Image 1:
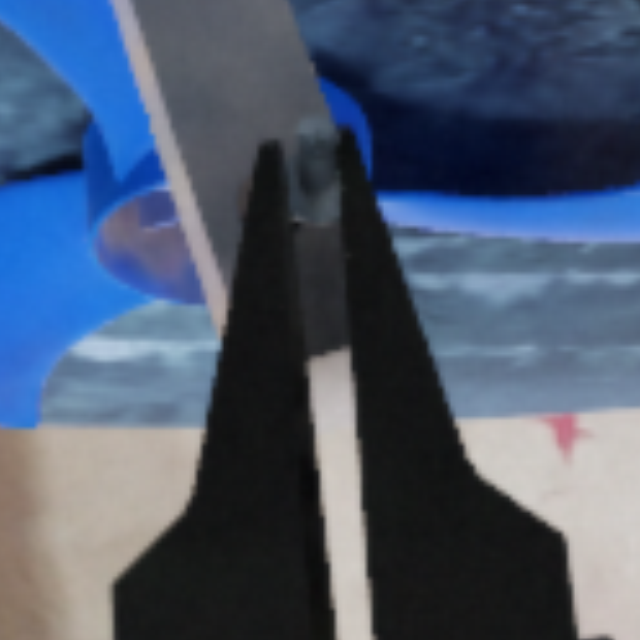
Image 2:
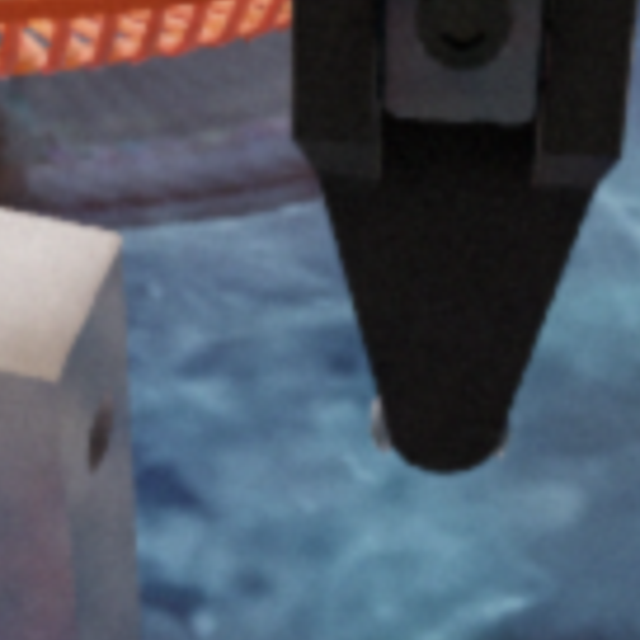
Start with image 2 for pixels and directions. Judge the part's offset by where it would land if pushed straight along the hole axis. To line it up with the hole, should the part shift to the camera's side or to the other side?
the other side
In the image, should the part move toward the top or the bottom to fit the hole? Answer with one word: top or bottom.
bottom
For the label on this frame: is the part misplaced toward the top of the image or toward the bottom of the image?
Top
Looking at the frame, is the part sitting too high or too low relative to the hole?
Too high
